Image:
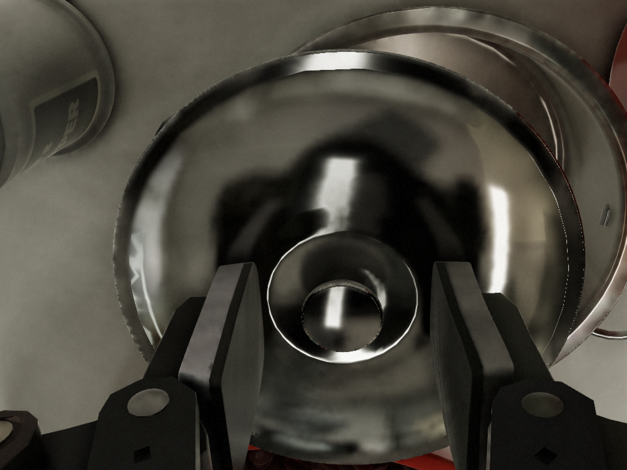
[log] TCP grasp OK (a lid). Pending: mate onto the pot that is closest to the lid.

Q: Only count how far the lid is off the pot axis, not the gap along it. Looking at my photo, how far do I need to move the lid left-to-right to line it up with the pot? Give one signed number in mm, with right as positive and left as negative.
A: +16 mm

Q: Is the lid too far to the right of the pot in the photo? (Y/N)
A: N

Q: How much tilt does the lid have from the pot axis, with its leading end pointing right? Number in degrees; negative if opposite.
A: -1.5

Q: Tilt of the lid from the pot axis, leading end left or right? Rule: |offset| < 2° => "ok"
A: ok
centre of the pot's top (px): (418, 234)
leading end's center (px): (343, 287)
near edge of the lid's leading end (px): (327, 48)
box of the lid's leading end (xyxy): [113, 50, 584, 462]
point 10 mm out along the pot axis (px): (421, 255)
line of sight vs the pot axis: 25.7°
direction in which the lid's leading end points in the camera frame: [0.07, -0.43, 0.90]
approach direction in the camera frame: [0.09, -0.44, 0.90]
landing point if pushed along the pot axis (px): (346, 240)
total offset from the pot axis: 16 mm
